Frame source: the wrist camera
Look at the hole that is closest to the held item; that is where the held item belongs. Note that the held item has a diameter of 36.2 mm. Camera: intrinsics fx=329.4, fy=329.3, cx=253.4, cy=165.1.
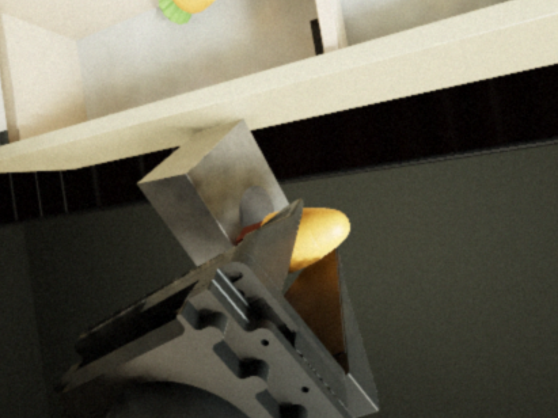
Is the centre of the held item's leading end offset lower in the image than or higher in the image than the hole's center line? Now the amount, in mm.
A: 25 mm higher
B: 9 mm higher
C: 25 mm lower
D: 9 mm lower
C
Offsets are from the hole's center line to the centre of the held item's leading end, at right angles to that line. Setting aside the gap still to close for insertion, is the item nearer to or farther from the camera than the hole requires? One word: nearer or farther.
nearer
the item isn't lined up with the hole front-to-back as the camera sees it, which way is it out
forward, toward the camera
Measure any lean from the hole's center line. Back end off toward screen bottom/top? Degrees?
Toward screen top, 13°
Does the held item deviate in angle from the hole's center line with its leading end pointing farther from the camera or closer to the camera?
farther
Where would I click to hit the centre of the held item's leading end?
(253, 250)
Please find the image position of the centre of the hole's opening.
(257, 212)
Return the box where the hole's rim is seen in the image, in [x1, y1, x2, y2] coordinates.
[239, 185, 274, 241]
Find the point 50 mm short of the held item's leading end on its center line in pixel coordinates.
(316, 230)
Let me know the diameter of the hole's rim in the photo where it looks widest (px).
56 px
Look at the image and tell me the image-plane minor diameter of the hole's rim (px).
35 px
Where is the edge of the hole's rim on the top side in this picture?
(257, 185)
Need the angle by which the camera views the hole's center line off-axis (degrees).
51 degrees
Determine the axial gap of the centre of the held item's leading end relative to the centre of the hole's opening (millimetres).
10 mm
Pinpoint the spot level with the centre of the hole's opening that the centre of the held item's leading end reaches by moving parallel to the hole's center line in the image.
(241, 250)
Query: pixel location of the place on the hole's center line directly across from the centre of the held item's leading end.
(269, 212)
